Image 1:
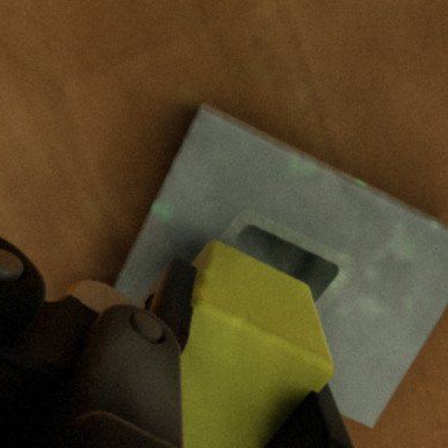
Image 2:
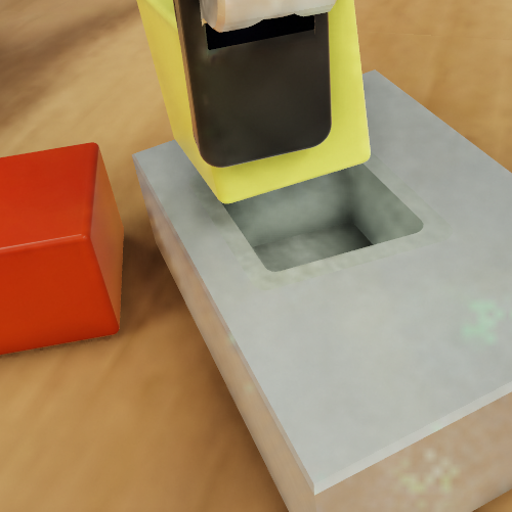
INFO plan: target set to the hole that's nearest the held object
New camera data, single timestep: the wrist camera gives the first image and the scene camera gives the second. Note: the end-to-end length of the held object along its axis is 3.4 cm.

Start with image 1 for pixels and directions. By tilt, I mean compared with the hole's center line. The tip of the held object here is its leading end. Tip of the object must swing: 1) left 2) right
1
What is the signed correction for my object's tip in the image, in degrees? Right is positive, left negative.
-3°
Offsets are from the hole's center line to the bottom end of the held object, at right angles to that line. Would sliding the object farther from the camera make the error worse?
No
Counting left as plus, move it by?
-9 mm
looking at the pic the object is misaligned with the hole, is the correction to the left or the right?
to the right
